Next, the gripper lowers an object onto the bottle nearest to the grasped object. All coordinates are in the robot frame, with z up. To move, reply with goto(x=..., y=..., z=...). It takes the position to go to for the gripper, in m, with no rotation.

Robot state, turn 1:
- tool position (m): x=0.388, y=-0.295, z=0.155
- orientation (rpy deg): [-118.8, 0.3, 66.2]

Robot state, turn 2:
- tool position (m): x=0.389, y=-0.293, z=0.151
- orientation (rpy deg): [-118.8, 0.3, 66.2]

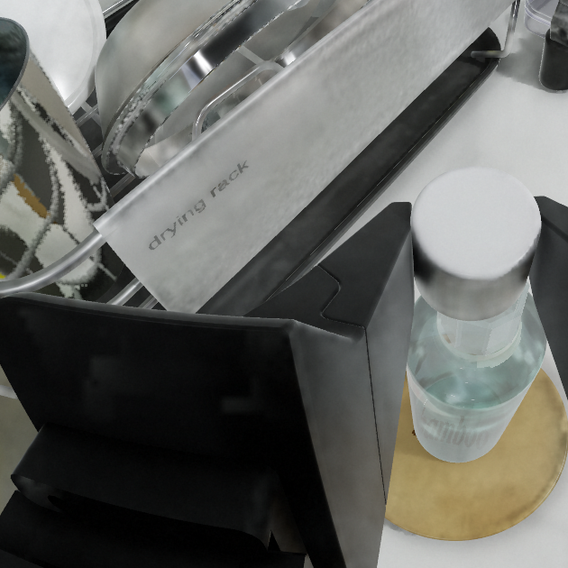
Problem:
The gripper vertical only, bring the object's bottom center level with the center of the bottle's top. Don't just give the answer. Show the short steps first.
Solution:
Now at x=0.389, y=-0.293, z=0.151
Move by x=0.000, y=0.000, z=-0.003
x: 0.389 + 0.000 = 0.389
y: -0.293 + 0.000 = -0.293
z: 0.151 - 0.003 = 0.148
Final answer: goto(x=0.389, y=-0.293, z=0.148)
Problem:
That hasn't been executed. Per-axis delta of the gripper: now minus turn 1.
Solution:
x=0.001, y=0.002, z=-0.004
